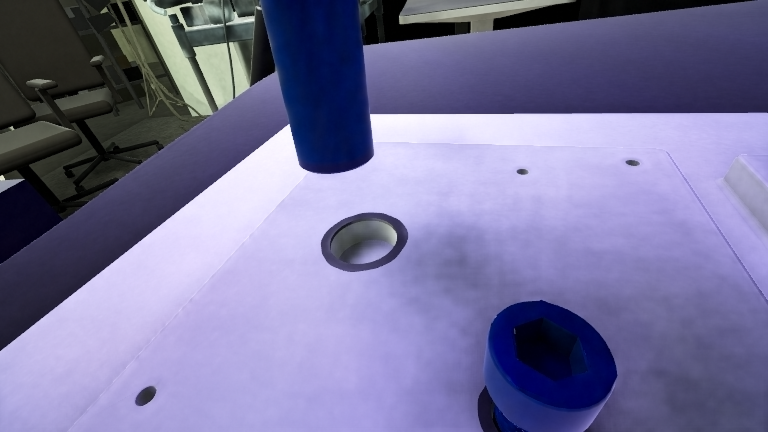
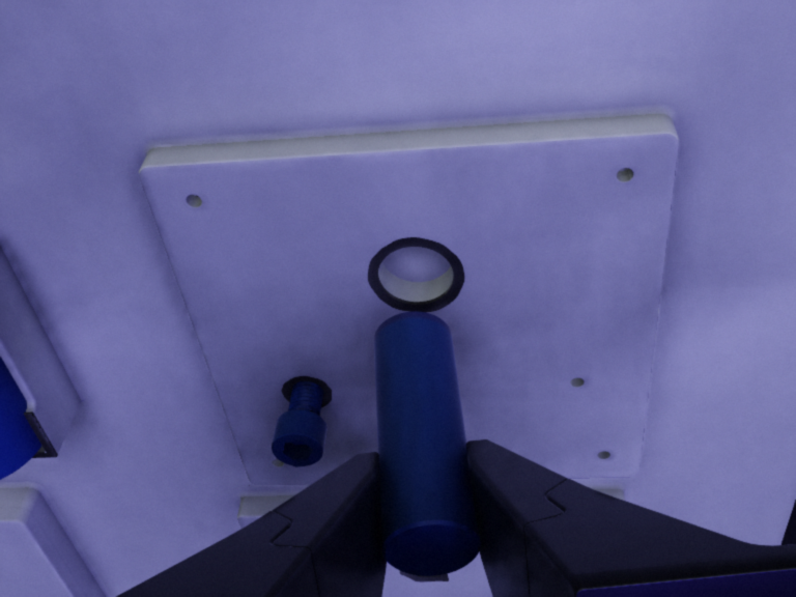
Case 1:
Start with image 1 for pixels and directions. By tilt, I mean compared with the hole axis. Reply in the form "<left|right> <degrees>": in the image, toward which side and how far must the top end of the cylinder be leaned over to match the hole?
left 3

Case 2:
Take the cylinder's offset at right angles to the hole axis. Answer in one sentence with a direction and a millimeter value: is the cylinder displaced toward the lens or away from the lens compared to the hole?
It is displaced 1.5 mm away from the lens.

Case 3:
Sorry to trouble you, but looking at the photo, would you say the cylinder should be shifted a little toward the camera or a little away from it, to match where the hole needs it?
toward

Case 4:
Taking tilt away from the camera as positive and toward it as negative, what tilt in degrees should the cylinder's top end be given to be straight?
-5°

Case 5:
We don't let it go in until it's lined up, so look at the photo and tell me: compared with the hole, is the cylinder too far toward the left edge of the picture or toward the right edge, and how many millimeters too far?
Toward the left edge, 1.6 mm

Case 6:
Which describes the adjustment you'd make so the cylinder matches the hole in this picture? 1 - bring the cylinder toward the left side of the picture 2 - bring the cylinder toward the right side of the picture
2

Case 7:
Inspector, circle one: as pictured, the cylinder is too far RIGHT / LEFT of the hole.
Left
